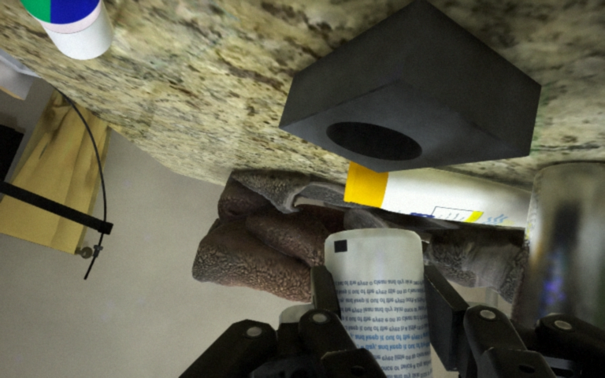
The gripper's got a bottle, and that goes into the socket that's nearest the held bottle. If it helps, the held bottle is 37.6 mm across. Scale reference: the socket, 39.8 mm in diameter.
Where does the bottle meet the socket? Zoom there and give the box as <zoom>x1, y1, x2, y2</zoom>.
<zoom>210, 28, 560, 378</zoom>
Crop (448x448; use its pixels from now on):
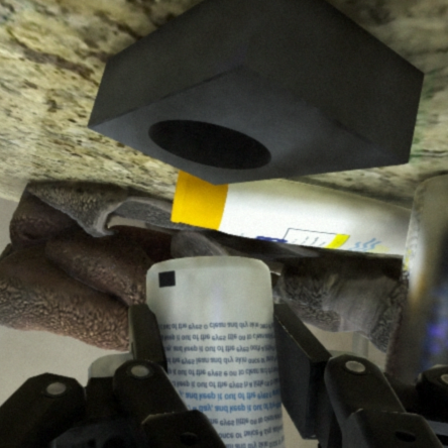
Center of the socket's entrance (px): (208,146)
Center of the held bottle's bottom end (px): (206,263)
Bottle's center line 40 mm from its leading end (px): (214,400)
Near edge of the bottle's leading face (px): (209,254)
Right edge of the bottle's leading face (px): (264,261)
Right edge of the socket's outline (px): (270,160)
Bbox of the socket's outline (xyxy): [147, 119, 271, 169]
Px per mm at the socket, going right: 3.2
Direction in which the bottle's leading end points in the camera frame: [-0.01, -0.97, 0.25]
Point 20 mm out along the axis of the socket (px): (192,205)
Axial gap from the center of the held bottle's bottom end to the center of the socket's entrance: 36.0 mm
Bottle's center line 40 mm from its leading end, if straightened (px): (174,393)
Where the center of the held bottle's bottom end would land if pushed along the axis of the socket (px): (233,155)
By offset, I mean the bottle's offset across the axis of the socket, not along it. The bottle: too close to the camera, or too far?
Too far
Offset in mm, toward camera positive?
-3.0 mm
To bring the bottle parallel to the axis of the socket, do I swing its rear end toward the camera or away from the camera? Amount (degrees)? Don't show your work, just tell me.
Away, 1°
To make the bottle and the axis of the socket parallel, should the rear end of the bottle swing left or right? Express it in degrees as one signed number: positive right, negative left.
-17
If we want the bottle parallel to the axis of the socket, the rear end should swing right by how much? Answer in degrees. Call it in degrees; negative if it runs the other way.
-17
